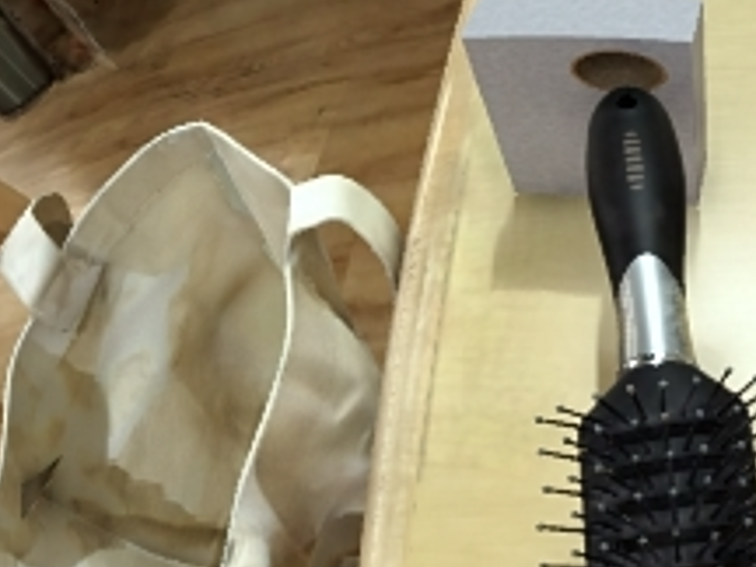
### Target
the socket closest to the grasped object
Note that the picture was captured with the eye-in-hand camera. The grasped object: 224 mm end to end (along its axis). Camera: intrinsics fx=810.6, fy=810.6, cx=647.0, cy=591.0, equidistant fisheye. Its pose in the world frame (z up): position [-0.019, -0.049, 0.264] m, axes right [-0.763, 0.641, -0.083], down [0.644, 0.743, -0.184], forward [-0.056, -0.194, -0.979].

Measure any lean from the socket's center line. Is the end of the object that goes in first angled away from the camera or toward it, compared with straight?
away
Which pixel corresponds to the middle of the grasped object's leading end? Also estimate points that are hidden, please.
[624, 89]
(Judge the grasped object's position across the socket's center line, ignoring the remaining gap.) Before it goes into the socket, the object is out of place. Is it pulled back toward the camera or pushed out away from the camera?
Pushed out
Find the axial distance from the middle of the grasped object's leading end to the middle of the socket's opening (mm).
3.8
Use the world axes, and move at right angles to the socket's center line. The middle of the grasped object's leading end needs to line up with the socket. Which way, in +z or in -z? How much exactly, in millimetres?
4.6 mm +z
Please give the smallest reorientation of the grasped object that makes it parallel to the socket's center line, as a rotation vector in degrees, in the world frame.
[0, 0, -16]
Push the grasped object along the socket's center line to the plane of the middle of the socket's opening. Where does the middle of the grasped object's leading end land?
[626, 81]
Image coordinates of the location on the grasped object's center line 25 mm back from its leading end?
[632, 141]
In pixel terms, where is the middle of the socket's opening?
[618, 71]
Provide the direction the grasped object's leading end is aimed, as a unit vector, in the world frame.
[-0.56, -0.83, 0.00]
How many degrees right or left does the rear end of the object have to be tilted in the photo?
15.2° left.
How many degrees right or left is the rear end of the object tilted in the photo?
15.2° right.
